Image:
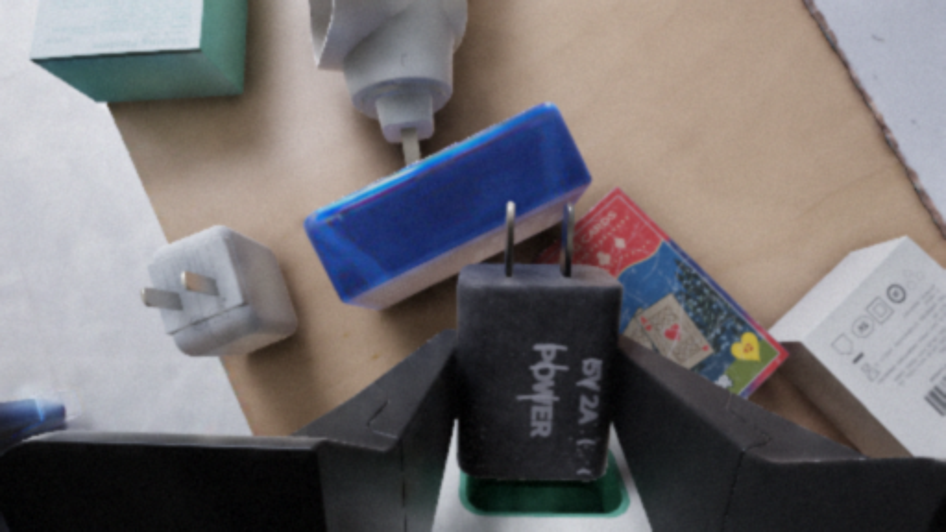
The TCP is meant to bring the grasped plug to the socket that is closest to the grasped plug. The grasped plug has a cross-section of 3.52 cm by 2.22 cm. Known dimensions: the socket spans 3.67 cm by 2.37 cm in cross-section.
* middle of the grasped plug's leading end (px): (528, 451)
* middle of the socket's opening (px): (540, 472)
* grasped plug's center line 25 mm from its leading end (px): (532, 358)
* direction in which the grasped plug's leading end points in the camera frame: [-0.01, 0.97, 0.22]
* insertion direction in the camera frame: [0.01, 0.95, 0.31]
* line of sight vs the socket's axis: 47 deg
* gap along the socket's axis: 5.3 mm
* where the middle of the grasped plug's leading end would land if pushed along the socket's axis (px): (527, 468)
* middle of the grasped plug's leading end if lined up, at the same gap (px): (540, 455)
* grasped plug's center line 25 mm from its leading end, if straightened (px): (531, 363)
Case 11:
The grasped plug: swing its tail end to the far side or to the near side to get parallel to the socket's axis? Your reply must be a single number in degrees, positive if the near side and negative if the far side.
5
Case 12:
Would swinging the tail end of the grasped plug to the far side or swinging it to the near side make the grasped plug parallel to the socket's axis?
near side
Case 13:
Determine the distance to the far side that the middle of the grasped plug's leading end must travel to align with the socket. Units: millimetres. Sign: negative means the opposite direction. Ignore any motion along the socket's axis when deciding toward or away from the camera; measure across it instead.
-0.9
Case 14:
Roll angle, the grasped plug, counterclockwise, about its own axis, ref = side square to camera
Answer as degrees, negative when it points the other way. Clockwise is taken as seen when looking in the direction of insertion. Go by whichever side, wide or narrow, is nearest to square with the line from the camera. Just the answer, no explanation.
8
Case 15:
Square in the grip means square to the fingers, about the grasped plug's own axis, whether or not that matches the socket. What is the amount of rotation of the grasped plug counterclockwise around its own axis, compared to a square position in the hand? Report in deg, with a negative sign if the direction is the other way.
1
